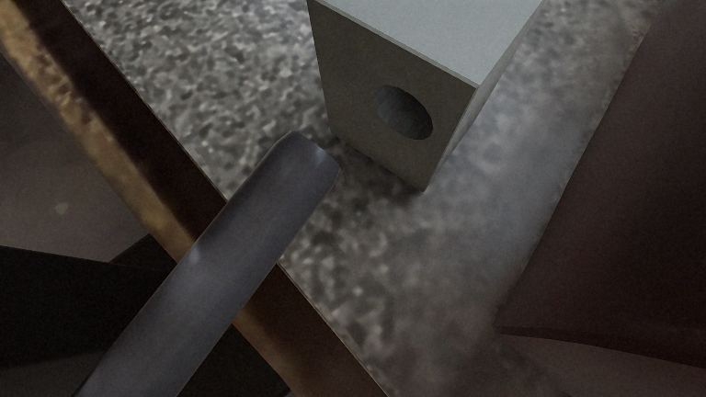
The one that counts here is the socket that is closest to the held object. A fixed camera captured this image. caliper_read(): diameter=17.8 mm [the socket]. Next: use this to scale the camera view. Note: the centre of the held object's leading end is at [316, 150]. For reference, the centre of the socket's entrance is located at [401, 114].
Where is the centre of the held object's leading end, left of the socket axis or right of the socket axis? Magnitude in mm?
10.1 mm left

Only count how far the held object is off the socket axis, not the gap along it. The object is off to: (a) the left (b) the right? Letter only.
a

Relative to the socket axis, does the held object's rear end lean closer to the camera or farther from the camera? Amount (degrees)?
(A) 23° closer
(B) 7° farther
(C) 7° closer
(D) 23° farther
B

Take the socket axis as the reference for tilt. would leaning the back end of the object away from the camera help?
no
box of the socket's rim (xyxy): [372, 84, 432, 139]
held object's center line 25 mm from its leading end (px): [246, 240]
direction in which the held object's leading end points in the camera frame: [0.59, -0.80, 0.12]
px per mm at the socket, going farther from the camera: 2.1
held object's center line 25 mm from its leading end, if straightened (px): [241, 238]
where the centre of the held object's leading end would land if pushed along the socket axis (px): [371, 85]
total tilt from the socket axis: 7°
